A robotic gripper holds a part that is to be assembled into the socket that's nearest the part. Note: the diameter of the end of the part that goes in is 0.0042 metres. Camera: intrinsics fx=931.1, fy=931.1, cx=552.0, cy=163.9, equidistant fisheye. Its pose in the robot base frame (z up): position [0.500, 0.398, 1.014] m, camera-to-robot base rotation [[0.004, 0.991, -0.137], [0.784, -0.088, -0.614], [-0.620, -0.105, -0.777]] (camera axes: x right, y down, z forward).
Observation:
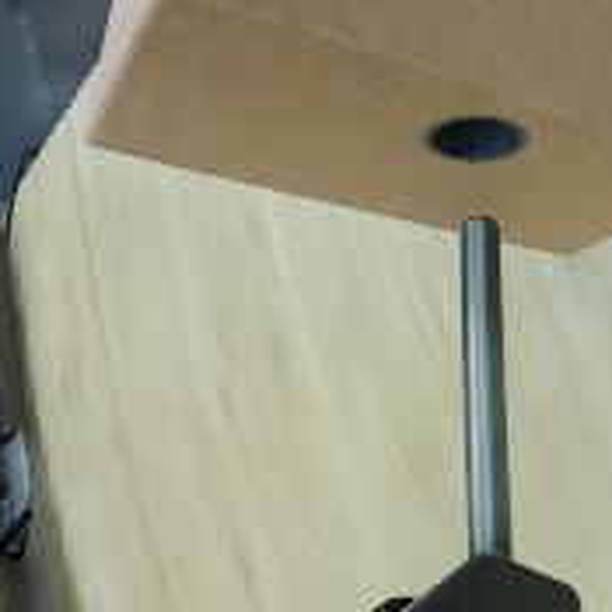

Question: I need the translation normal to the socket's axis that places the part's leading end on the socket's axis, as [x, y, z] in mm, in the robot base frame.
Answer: [1.0, -2.3, -2.0]

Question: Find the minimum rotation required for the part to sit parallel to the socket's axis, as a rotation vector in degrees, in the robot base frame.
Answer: [0, 0, -1]

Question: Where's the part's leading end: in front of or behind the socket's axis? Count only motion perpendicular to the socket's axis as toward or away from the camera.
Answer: In front

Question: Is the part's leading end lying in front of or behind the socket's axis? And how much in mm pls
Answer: 3.2 mm in front

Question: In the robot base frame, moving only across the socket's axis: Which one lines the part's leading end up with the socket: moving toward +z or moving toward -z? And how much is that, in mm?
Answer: 2.0 mm -z

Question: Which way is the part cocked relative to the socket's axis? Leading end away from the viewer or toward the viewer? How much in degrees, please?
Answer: 0.7° away

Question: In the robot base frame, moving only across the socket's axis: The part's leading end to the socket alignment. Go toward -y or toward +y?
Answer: -y

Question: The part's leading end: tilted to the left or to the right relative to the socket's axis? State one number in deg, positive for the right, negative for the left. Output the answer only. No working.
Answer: -0.6
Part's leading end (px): (479, 221)
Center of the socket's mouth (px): (476, 140)
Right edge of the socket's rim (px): (521, 139)
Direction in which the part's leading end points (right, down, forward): [-0.05, -0.90, 0.44]
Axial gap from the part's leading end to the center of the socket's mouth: 11.3 mm
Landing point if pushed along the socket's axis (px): (478, 126)
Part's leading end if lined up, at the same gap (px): (476, 232)
